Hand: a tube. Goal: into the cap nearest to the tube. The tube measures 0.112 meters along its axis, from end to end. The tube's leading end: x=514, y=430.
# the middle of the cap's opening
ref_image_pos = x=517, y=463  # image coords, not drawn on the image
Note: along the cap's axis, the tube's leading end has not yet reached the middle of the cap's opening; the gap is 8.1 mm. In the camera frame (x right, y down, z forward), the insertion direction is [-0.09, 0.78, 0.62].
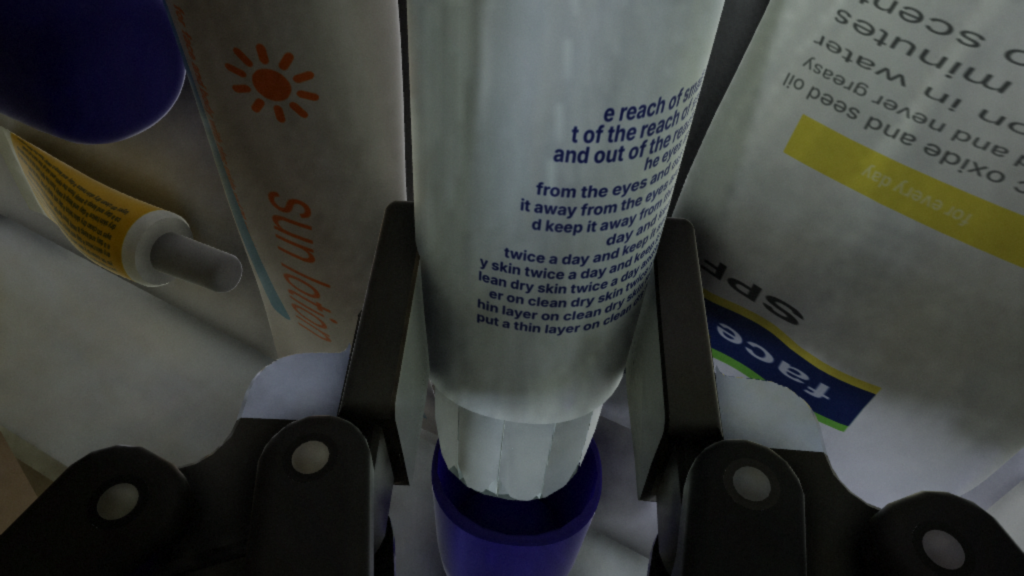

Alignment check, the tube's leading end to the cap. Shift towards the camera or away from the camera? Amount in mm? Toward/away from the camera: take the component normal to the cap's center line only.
1.8 mm towards
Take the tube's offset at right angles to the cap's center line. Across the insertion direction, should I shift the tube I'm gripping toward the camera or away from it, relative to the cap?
I should shift it toward the camera.
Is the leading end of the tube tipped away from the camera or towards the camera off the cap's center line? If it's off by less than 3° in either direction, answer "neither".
Away
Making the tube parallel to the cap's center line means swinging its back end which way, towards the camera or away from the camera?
Away
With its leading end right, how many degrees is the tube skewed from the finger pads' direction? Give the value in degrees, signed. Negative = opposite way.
-2
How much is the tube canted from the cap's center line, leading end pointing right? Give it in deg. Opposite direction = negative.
+1
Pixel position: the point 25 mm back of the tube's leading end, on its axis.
x=523, y=351
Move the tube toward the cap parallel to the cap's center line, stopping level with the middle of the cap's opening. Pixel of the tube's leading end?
x=510, y=455
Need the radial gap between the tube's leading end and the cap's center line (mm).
2.5
